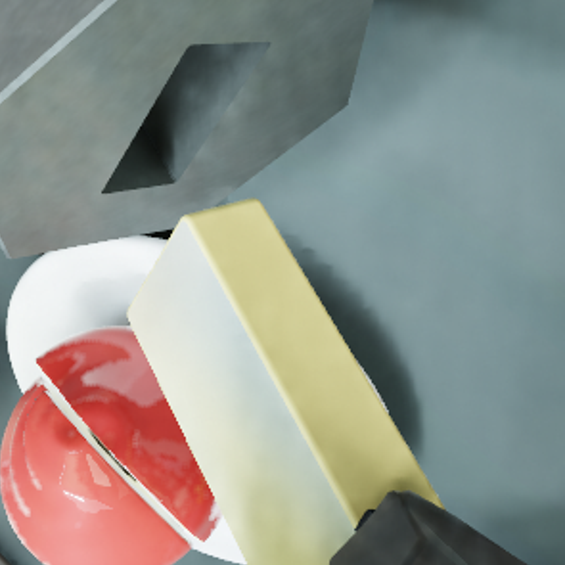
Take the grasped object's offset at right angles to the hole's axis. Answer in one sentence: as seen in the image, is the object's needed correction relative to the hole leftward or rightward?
Its needed correction is rightward.
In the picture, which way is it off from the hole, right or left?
left
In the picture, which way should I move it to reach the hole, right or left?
right
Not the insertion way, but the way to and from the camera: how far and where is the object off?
11 mm too far from the camera
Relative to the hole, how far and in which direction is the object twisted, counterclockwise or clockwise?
It's twisted 7° counterclockwise.
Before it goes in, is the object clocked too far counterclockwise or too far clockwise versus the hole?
counterclockwise
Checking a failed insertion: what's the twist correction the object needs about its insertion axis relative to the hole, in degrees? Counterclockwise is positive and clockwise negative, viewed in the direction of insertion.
-7°
